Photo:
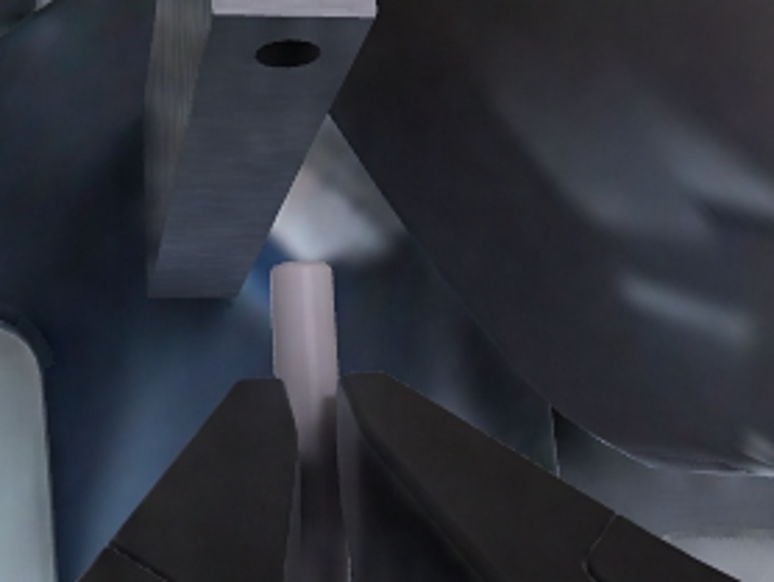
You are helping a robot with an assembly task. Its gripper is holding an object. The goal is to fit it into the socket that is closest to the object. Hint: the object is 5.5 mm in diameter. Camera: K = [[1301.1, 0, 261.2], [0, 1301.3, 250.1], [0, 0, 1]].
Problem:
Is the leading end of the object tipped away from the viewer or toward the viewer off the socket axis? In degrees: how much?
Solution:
toward, 4 degrees
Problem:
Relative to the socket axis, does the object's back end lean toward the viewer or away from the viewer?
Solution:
away
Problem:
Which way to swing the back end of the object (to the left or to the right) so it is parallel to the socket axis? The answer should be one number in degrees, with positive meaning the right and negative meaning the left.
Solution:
0
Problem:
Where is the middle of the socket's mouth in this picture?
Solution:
(287, 54)
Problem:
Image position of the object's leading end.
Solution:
(300, 265)
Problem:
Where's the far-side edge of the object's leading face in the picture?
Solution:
(300, 271)
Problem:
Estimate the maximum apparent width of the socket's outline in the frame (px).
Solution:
67 px
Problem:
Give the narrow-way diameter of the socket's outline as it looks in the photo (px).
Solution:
28 px
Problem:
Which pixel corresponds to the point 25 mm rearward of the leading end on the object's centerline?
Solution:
(316, 550)
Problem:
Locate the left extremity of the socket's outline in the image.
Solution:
(254, 56)
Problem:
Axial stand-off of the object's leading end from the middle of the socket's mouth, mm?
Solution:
20 mm
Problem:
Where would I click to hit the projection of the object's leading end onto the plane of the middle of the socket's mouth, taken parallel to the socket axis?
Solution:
(288, 61)
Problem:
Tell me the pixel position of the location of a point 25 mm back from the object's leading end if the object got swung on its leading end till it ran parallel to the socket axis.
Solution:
(317, 550)
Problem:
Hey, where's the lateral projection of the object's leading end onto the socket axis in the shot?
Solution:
(300, 260)
